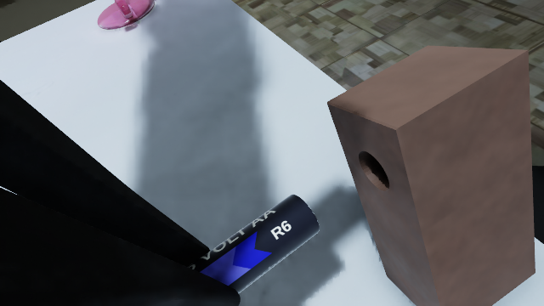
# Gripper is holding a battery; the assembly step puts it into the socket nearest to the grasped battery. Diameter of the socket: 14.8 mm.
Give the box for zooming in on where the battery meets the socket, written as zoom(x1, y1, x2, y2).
zoom(170, 66, 410, 306)
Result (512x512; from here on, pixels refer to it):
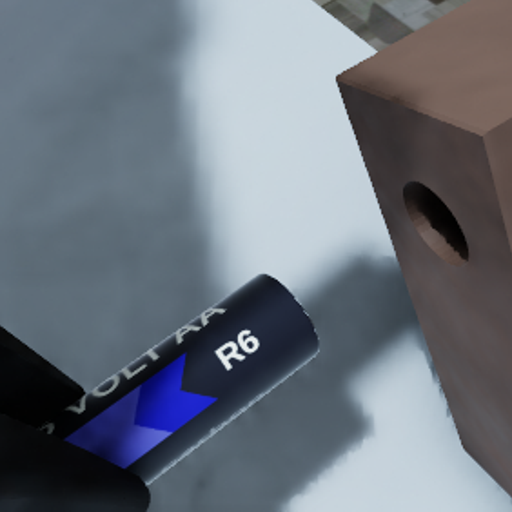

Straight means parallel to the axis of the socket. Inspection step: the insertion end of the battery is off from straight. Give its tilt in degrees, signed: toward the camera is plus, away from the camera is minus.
-9°

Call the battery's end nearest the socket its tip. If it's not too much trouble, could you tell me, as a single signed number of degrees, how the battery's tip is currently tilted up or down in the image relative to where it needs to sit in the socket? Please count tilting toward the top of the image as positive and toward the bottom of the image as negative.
+4°

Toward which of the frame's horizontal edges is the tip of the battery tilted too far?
Toward the top edge

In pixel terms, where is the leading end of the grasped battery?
[290, 311]

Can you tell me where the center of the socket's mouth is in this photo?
[434, 223]

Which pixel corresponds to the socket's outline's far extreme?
[419, 233]

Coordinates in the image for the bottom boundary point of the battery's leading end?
[319, 352]

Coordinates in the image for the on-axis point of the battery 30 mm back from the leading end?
[114, 440]

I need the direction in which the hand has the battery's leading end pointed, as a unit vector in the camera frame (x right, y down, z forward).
[0.80, -0.51, 0.32]

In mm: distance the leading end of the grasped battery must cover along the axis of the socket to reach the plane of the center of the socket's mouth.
25.7 mm

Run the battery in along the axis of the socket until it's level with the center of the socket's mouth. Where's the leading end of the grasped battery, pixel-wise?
[433, 223]

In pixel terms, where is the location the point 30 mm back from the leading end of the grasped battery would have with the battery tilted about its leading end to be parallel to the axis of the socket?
[107, 424]
